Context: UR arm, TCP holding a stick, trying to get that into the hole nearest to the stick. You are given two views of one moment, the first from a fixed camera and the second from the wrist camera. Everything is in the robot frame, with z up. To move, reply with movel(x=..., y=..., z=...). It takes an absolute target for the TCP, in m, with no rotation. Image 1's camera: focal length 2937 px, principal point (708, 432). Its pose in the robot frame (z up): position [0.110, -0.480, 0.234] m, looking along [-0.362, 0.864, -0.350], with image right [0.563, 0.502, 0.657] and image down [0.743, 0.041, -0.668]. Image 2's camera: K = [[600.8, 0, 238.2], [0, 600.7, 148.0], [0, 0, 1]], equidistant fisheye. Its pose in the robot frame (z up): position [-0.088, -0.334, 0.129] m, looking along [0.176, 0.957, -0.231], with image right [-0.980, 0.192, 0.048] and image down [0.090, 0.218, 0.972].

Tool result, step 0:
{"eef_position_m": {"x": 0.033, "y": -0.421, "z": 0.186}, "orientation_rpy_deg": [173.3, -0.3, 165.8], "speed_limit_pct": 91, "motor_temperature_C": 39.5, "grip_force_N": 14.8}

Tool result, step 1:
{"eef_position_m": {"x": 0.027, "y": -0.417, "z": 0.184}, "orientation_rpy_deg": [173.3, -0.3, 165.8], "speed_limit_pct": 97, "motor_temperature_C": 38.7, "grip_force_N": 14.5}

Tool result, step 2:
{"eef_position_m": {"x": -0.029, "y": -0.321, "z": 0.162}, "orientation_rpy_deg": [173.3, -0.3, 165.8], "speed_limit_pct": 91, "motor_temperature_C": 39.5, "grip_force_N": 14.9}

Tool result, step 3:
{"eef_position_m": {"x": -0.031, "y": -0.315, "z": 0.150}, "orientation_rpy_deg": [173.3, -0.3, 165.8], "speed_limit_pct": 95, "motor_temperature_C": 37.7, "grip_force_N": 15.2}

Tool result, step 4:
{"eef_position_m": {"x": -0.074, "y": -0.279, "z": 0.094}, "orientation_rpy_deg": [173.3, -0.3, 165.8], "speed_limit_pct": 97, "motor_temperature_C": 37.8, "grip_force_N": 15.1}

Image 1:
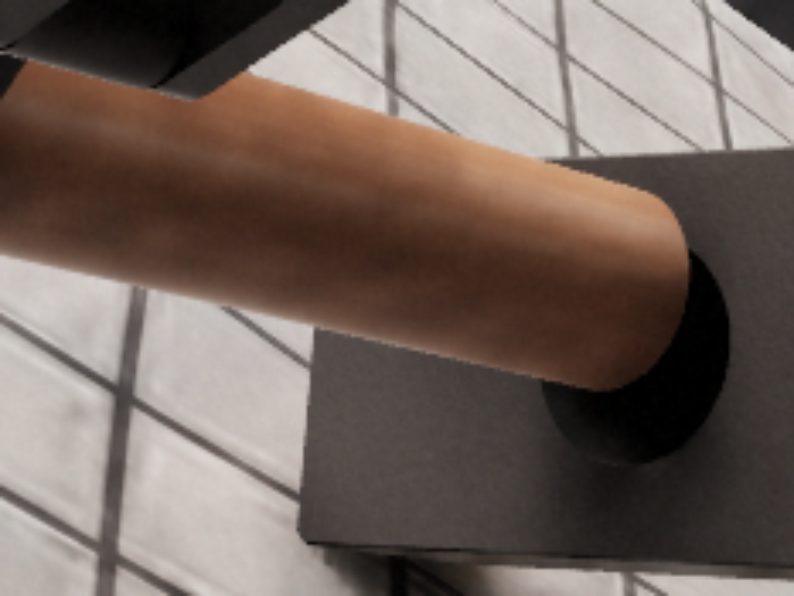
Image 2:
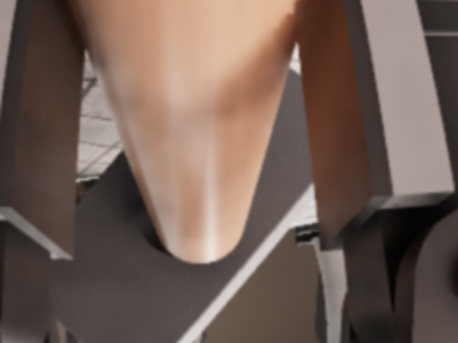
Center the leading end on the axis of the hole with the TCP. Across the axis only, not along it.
movel(x=-0.068, y=-0.280, z=0.090)
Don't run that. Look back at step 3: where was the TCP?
{"x": -0.031, "y": -0.315, "z": 0.150}
